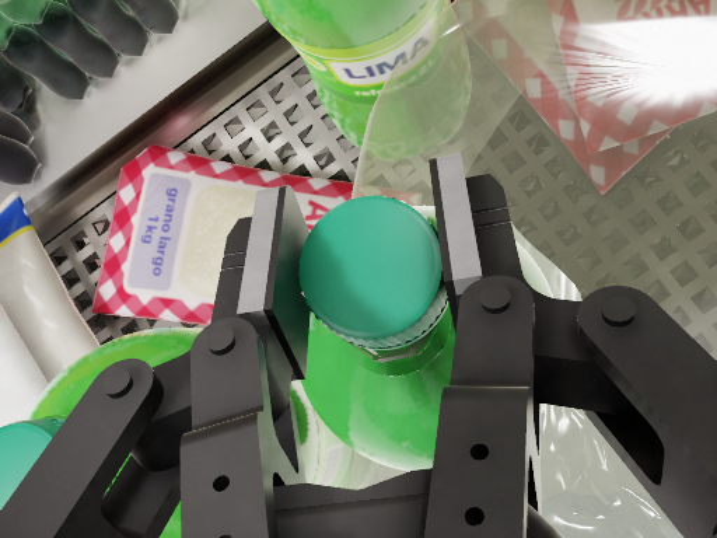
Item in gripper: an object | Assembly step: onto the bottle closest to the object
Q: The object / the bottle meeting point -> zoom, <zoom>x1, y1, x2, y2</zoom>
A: <zoom>290, 140, 550, 400</zoom>
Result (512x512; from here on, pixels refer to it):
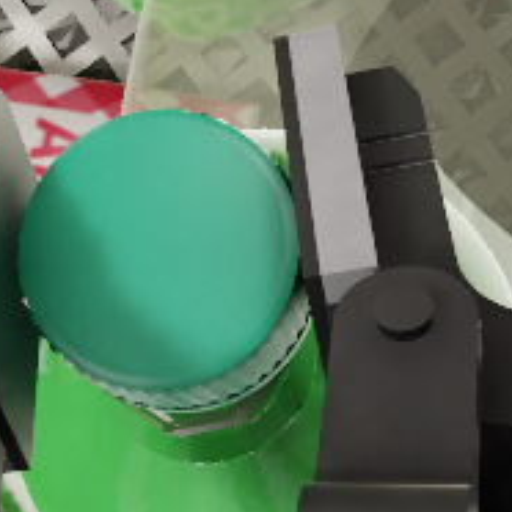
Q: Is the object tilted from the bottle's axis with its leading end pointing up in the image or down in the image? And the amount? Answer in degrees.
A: down, 1.9°
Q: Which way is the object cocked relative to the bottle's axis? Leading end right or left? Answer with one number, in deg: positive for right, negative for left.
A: -0.3
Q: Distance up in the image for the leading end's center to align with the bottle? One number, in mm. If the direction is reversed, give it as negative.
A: -3
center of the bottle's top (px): [183, 336]
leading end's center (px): [182, 274]
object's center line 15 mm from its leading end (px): [157, 248]
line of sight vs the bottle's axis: 11.9°
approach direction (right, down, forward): [0.21, 0.16, 0.96]
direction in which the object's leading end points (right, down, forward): [0.20, 0.20, 0.96]
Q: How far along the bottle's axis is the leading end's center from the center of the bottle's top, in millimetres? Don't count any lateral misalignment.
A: Hard to tell when looking along the axis: about 28 to 49 mm. A side view would settle it.
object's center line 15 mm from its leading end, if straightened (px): [156, 253]
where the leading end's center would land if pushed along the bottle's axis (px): [223, 309]
